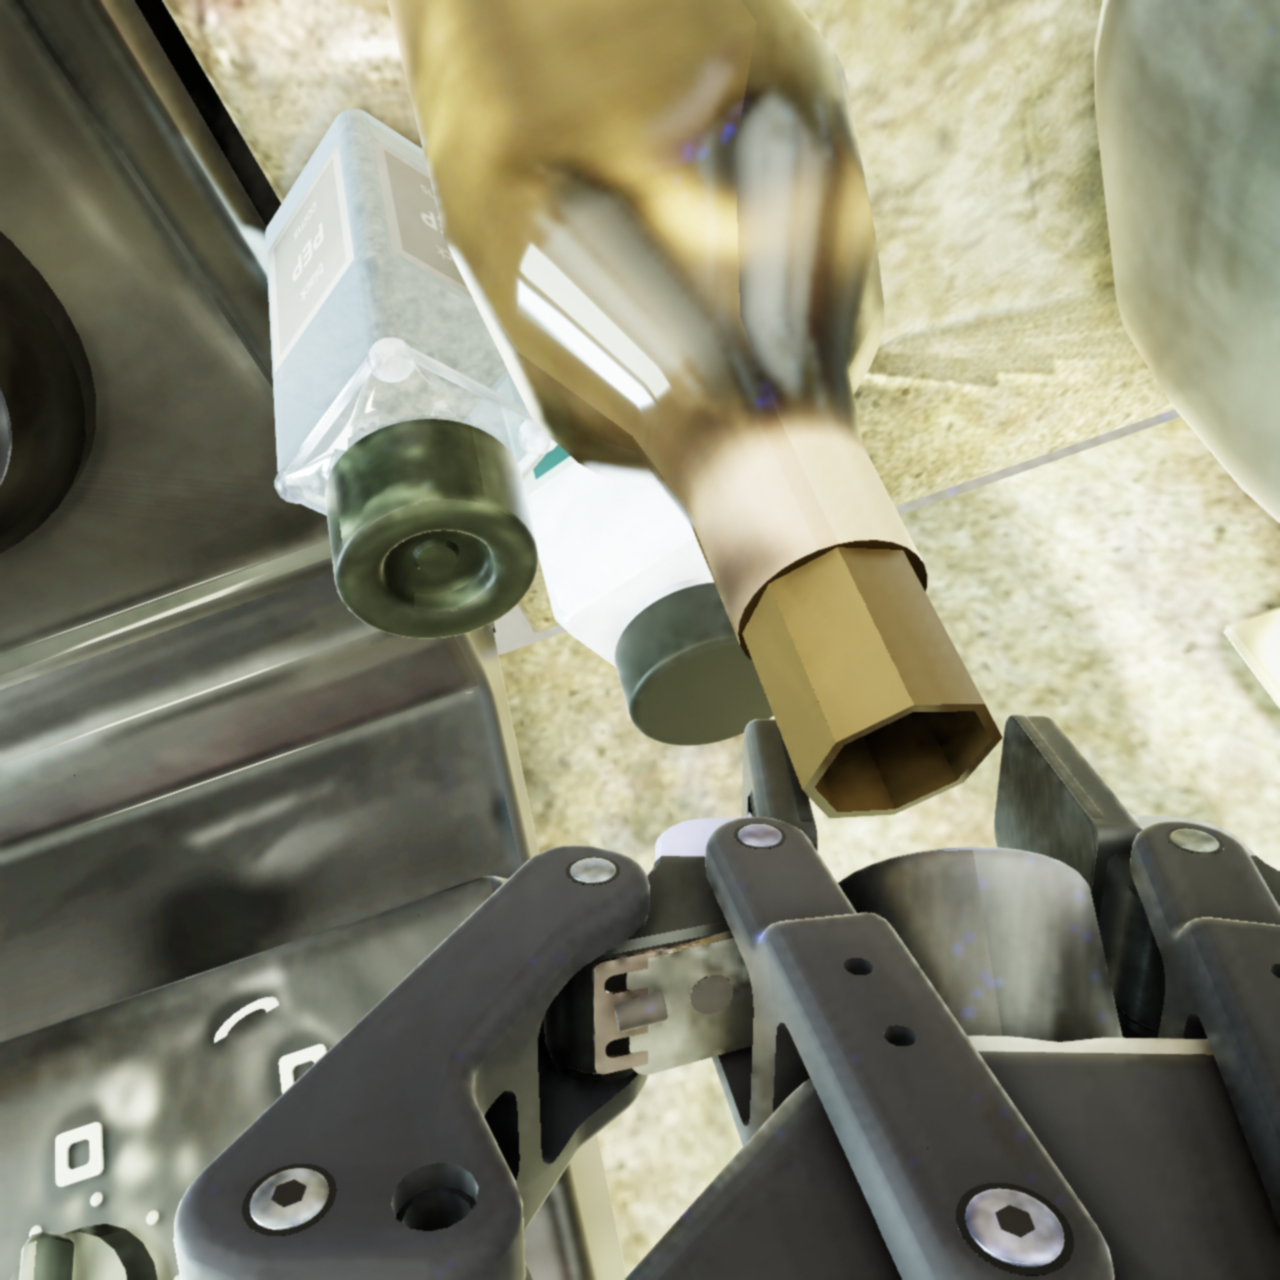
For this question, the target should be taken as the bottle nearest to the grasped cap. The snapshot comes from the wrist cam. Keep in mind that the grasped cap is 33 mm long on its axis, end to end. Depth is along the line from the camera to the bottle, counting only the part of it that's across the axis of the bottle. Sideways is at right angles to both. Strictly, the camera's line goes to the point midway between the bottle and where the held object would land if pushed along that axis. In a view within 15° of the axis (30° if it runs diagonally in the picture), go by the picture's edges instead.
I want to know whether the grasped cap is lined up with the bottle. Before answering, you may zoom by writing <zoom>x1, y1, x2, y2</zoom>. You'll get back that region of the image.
<zoom>700, 650, 1170, 1120</zoom>
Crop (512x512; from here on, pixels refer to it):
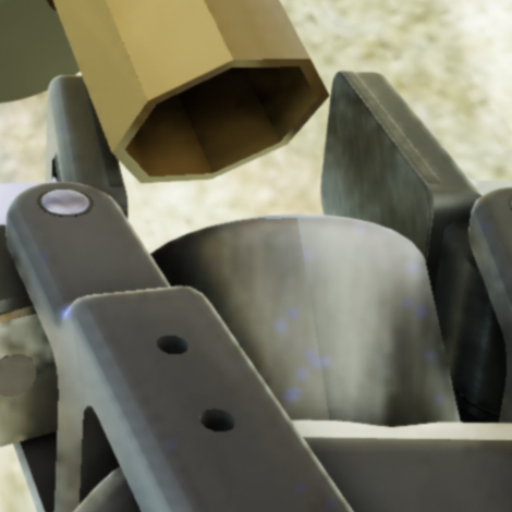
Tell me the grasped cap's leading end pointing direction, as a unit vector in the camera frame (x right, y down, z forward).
[0.02, -0.83, 0.56]
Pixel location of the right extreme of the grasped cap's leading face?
[422, 248]
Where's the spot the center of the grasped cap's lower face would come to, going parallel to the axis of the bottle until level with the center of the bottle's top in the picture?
[223, 153]
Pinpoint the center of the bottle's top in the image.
[221, 124]
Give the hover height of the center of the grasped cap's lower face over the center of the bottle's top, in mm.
14.7 mm
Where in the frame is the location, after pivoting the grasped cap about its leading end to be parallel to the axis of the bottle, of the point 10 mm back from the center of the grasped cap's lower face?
[313, 351]
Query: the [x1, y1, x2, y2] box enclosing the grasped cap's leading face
[133, 208, 422, 314]
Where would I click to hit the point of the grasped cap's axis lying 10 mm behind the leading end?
[287, 356]
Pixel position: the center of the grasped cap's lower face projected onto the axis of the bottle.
[274, 239]
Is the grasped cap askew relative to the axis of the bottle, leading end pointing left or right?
Right
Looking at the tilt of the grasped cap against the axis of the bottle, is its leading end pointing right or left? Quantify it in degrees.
Right, 15 degrees
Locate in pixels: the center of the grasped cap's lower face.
[274, 266]
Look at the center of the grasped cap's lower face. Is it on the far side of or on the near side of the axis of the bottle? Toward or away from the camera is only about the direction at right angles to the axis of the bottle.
Far side
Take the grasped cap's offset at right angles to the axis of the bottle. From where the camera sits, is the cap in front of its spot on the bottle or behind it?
behind
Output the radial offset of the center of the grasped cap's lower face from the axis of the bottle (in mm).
7.2 mm
